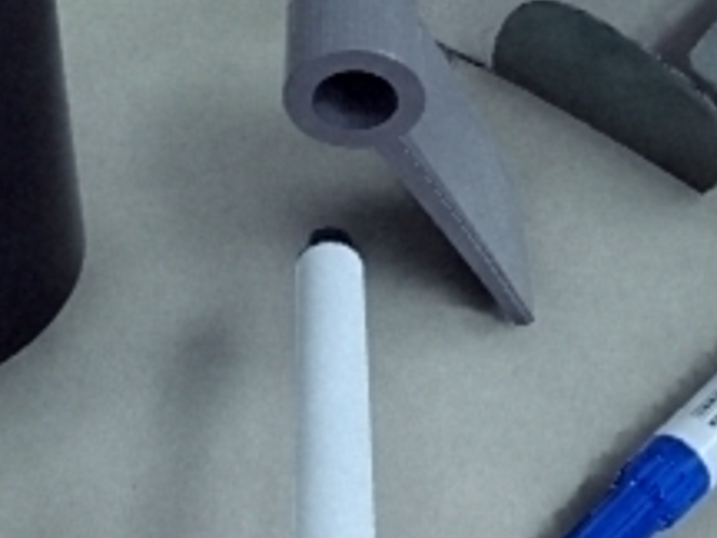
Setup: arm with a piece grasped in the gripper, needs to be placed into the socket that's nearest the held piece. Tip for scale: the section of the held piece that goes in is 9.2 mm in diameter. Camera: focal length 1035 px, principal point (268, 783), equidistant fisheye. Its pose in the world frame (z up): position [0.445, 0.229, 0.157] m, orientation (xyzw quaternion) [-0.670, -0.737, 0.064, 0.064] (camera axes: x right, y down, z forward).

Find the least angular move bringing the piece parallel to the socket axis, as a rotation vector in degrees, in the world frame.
[-1, 11, 0]

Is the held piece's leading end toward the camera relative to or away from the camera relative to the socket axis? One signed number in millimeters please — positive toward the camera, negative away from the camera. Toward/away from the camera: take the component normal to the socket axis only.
-15.4

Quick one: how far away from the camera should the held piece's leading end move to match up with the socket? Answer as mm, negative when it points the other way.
-15.4

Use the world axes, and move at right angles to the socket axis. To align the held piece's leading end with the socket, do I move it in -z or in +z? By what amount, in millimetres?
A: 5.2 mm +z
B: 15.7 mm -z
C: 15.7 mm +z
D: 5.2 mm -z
C

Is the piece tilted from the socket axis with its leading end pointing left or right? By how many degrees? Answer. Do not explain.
Left, 1°

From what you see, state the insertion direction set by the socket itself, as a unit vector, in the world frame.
[-1.00, -0.07, 0.00]

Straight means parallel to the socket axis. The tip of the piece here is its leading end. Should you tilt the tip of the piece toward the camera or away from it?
toward

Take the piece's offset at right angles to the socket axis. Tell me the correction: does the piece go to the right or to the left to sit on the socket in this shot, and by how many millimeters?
To the right, 4.0 millimeters
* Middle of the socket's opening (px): (354, 101)
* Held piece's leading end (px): (328, 244)
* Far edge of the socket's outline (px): (355, 130)
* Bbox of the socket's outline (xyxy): [311, 70, 397, 130]
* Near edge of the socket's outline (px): (354, 70)
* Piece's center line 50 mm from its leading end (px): (333, 514)
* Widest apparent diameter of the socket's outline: 86 px
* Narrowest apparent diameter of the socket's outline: 59 px
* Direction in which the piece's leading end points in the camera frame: [0.02, -0.93, 0.37]
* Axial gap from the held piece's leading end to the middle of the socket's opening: 15.0 mm
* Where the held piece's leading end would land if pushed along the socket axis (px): (328, 173)
